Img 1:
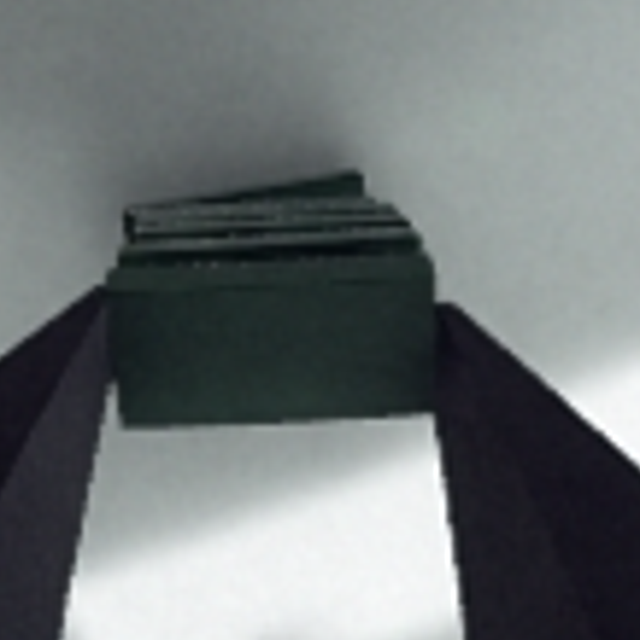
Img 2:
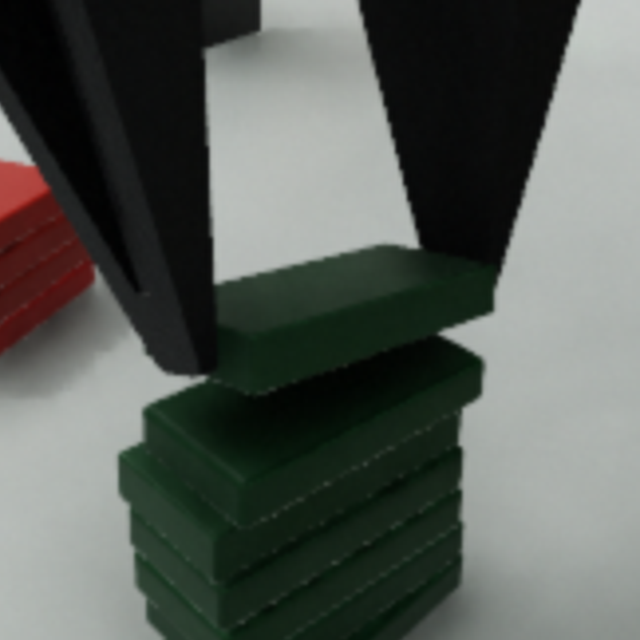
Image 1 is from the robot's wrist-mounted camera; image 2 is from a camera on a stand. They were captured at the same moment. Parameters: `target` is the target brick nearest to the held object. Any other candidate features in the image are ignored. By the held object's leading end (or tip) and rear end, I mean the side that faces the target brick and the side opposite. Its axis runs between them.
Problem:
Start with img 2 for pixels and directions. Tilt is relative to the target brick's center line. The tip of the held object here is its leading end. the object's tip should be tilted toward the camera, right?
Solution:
no
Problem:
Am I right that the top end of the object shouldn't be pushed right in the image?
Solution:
No
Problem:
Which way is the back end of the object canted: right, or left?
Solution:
It's canted left.
